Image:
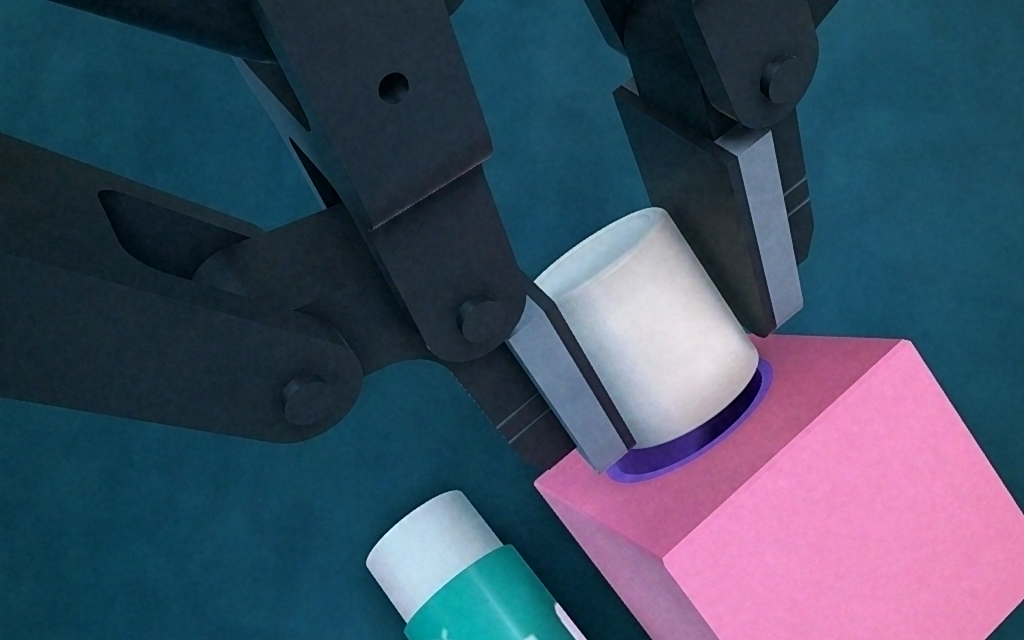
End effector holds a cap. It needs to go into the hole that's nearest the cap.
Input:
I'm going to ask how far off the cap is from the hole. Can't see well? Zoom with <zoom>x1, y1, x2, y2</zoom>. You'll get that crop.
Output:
<zoom>540, 210, 890, 560</zoom>
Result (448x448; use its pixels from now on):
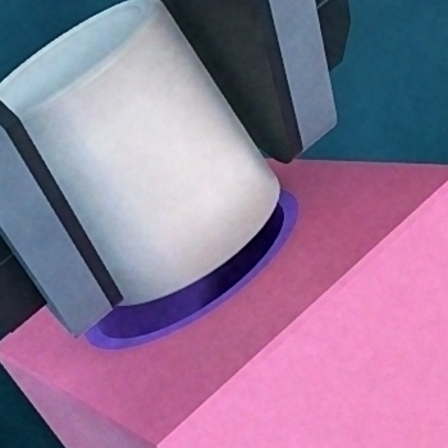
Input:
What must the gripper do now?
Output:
Tilt the cap's back end 3° further from the camera, pivoting on its leading end. Shift the cap 1.8 mm to the left and 0.8 mm nearer to the camera. Then push it straight in.
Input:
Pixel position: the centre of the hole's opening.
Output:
[187, 265]
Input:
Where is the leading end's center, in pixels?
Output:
[184, 236]
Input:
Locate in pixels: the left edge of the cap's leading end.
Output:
[95, 294]
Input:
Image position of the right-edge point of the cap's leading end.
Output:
[274, 176]
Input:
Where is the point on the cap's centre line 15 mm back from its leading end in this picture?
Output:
[115, 135]
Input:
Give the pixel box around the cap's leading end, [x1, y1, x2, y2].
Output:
[94, 170, 280, 306]
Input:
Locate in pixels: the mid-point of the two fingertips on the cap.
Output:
[139, 153]
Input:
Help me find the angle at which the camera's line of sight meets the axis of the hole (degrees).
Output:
69
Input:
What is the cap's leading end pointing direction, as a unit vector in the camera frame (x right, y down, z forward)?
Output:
[0.57, 0.79, 0.22]
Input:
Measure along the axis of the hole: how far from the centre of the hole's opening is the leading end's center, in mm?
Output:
2.9 mm
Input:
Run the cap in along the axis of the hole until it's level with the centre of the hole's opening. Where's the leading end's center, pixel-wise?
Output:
[198, 255]
